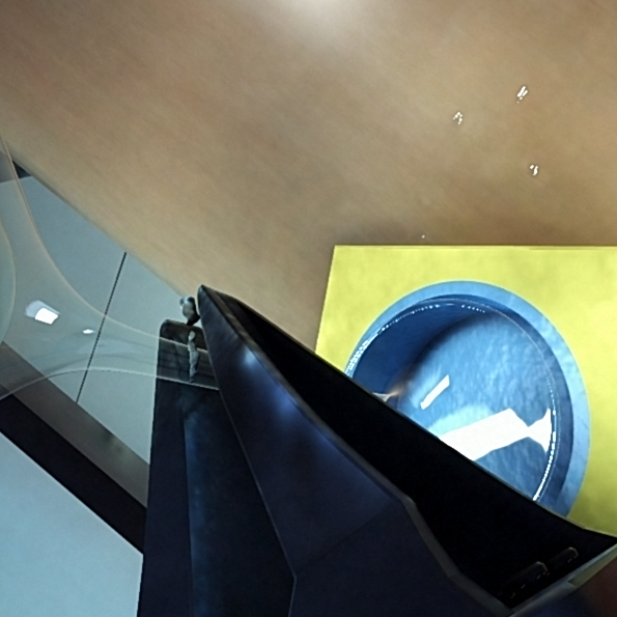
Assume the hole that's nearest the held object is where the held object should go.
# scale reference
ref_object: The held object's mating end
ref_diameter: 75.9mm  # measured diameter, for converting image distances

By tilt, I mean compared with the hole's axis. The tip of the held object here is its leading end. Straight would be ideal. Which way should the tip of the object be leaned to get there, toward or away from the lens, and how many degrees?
Toward the lens, 3°
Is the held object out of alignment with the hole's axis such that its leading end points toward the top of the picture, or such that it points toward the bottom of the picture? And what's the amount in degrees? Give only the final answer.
down, 5°
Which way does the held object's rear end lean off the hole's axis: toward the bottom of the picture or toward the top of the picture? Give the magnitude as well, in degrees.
up, 5°
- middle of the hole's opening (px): (441,423)
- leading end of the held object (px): (432,423)
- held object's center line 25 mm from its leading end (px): (384,413)
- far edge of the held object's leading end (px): (333,419)
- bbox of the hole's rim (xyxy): [343, 294, 572, 562]
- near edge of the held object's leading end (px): (561,429)
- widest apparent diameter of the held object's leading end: 261 px
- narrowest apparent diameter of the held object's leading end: 227 px
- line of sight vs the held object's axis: 30°
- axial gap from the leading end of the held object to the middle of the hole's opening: 4 mm
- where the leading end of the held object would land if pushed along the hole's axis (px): (440,424)
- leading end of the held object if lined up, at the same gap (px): (433,423)
